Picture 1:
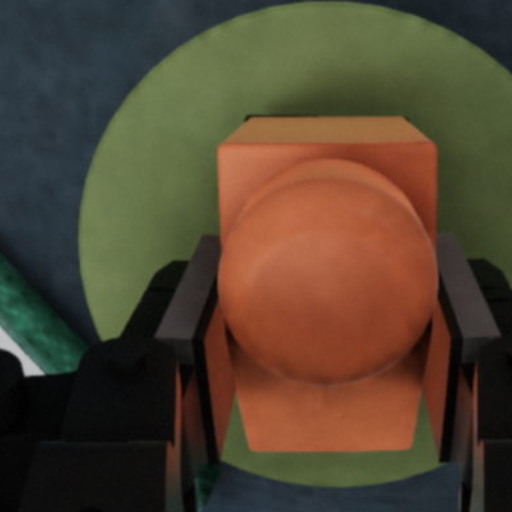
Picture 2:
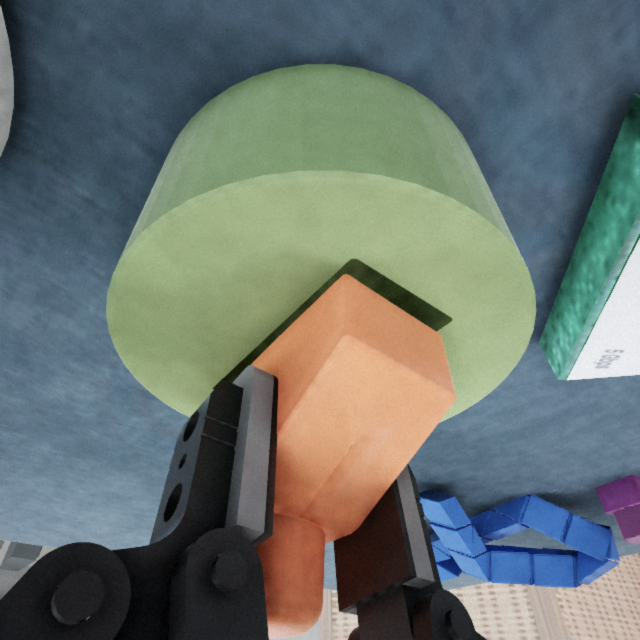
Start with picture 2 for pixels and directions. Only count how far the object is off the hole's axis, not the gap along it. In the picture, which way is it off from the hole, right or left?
left

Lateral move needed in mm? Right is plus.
2 mm

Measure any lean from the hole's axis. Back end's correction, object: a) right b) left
a

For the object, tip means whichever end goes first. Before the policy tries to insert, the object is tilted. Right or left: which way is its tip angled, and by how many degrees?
Right, 2 degrees

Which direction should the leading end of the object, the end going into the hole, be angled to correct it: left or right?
left

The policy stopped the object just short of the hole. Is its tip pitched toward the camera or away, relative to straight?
Its tip is pitched away from the camera.

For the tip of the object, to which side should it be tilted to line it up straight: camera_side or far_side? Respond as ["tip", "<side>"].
["tip", "camera_side"]

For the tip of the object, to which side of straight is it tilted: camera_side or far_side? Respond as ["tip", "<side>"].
["tip", "far_side"]
